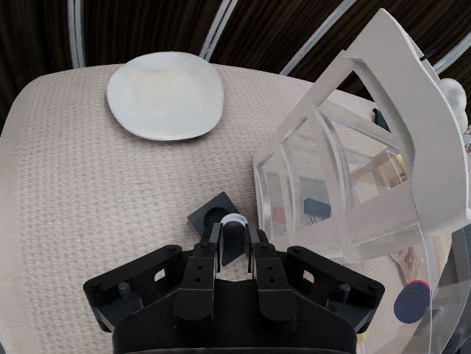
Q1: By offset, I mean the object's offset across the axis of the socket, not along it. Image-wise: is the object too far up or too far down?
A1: Too far down
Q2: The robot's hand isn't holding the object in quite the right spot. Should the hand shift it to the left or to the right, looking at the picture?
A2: It should shift it to the left.
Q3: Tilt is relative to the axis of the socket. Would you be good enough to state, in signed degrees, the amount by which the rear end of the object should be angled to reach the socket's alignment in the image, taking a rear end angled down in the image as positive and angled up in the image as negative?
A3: -20°
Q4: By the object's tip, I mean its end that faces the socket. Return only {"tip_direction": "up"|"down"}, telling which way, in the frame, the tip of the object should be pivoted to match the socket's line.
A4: {"tip_direction": "down"}
